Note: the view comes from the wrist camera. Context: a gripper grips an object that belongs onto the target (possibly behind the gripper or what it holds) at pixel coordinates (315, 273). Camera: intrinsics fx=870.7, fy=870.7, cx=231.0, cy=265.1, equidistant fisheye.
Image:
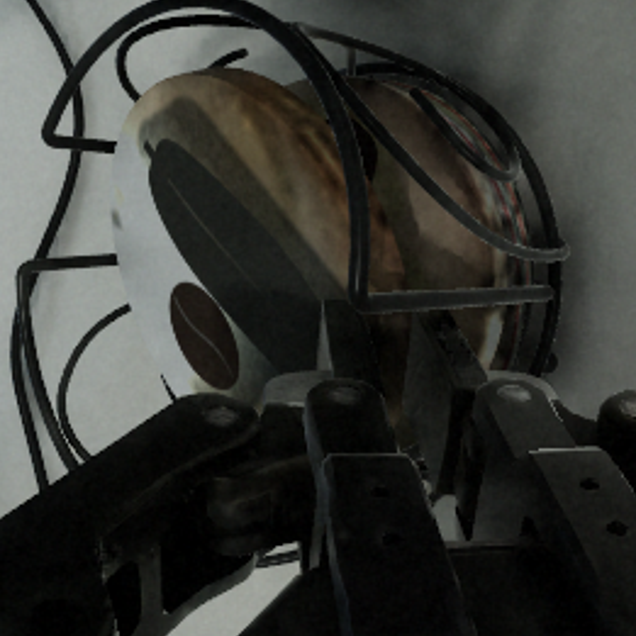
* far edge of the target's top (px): (186, 282)
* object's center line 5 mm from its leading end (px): (238, 283)
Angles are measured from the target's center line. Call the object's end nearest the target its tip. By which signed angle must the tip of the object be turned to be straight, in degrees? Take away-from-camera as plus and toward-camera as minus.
+10°
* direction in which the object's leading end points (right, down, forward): [0.78, -0.31, 0.54]
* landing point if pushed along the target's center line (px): (313, 272)
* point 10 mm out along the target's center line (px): (288, 275)
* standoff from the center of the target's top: 21 mm
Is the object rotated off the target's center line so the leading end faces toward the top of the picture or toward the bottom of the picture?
up
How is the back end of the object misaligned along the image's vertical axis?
Tilted down
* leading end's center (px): (254, 276)
